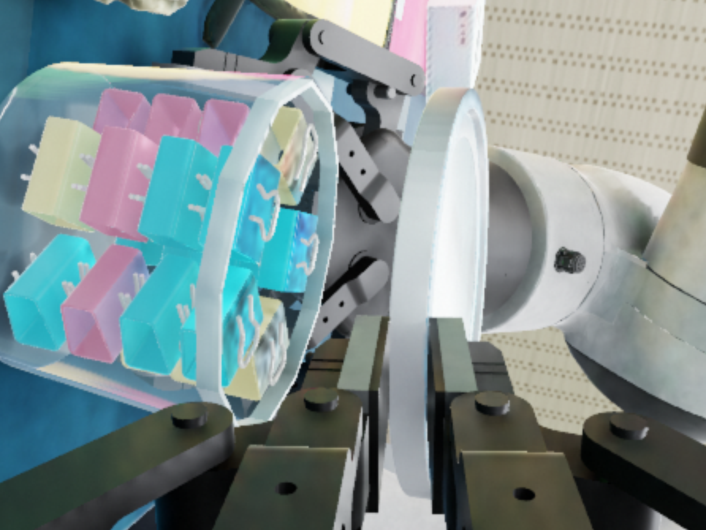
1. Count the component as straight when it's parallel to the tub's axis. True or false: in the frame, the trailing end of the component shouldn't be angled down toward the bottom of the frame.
False
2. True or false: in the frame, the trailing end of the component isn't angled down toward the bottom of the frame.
True
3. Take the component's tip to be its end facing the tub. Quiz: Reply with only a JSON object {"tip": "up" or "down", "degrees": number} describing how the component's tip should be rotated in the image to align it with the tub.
{"tip": "up", "degrees": 6}
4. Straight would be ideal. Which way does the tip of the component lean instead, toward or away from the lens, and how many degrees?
Away from the lens, 4°
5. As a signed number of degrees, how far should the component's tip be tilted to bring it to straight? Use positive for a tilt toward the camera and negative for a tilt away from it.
+4°
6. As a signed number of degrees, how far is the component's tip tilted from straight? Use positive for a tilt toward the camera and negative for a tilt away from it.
-4°
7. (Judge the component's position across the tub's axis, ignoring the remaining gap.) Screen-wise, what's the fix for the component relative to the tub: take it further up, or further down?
Take it further up on the screen.
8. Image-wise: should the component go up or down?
Up
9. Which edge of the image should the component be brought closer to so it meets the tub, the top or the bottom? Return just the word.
top
